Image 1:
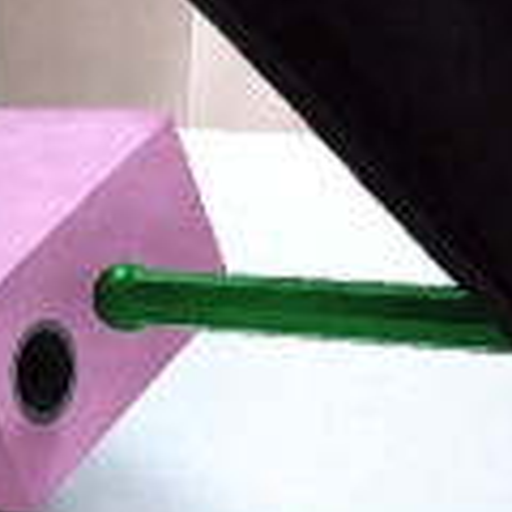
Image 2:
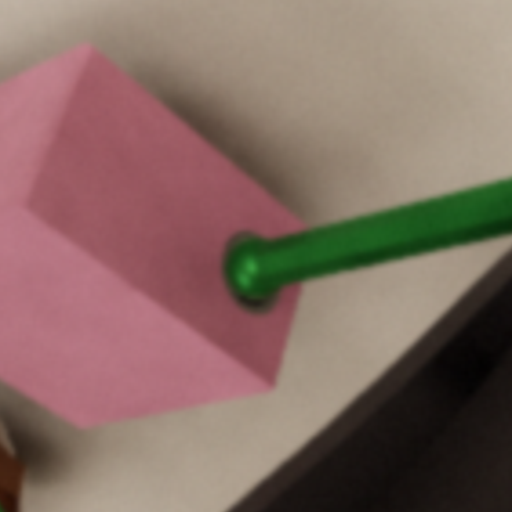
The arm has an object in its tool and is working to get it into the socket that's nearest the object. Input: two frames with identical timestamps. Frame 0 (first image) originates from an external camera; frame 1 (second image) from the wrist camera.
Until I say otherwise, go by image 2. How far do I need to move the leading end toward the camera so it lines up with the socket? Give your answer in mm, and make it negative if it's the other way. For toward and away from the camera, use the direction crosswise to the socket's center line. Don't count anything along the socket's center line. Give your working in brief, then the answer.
Image 2: leading end at x=234, y=273, socket at x=252, y=272
Image 1: leading end at x=99, y=295, socket at x=44, y=371
Let g be the gap along the axis, d the offset away from image 2's camera, and s the offset downward in image 2
s ≈ -0.4 mm
In image 2 it looks -1.6 mm out along the axis: 0.74 g + 0.67 d = -1.6
In image 1 it looks -6.1 mm across the axis (down is positive): 0.99 d - 0.15 s = -6.1
Solving: g = 3.5 mm, d = -6.2 mm
Answer: -6.2
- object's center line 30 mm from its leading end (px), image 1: x=449, y=318
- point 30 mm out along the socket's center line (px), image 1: x=390, y=408
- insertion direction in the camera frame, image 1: [-0.72, 0.02, 0.70]
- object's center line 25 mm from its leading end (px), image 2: x=471, y=216
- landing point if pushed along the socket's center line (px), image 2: x=205, y=281
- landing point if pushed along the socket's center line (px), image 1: x=62, y=292

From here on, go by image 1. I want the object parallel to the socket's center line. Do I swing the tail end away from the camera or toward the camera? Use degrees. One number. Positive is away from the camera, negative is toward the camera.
1
